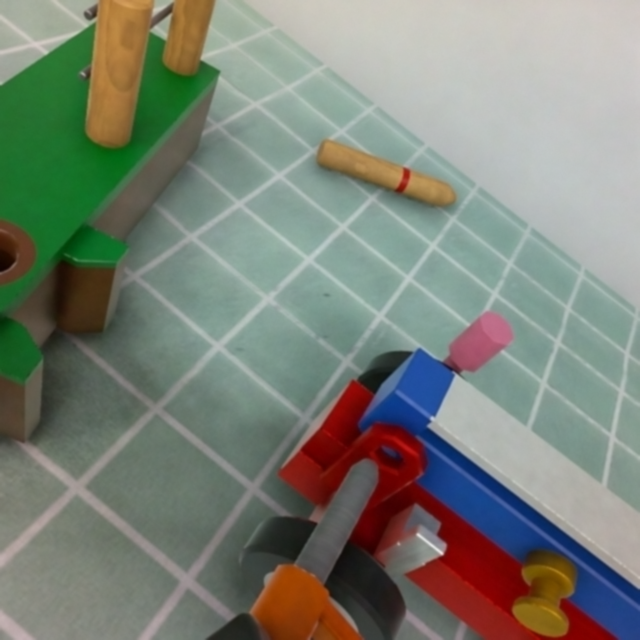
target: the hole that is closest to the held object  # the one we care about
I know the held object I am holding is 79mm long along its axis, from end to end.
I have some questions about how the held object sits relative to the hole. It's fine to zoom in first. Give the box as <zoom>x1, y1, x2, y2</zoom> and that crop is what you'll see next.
<zoom>270, 410, 460, 600</zoom>
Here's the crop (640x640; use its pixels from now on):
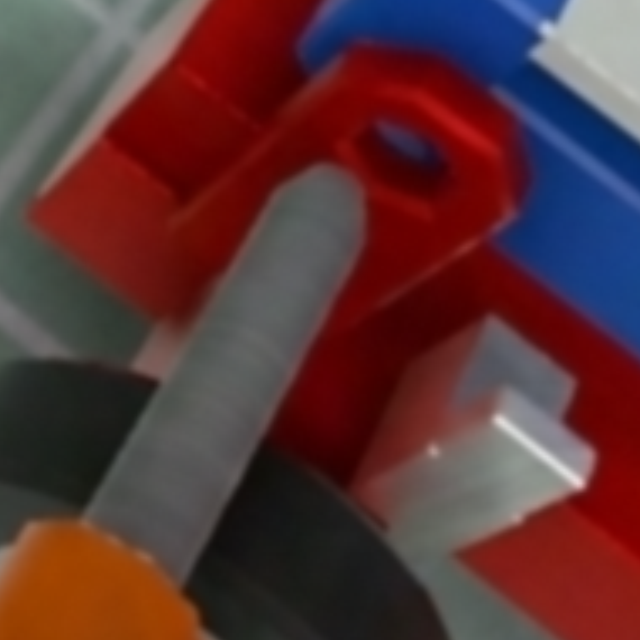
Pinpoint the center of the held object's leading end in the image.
[338, 182]
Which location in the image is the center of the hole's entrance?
[399, 169]
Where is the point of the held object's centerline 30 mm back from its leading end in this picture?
[164, 493]
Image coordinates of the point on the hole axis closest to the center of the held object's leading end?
[370, 225]
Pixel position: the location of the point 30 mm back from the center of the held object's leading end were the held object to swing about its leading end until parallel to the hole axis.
[165, 498]
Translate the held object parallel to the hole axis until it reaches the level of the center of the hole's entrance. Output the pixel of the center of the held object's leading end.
[369, 127]
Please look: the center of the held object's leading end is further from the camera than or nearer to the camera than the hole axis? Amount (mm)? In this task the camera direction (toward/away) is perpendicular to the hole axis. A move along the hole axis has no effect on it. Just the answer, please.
Nearer, 3.1 mm
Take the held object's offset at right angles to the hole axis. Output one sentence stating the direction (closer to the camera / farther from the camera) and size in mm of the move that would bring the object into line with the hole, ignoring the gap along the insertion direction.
Move it 3.1 mm farther from the camera.
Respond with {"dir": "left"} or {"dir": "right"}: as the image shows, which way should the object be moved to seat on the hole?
{"dir": "right"}
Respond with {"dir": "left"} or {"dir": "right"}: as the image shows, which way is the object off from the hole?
{"dir": "left"}
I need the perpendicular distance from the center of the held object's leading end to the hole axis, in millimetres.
4.9 mm
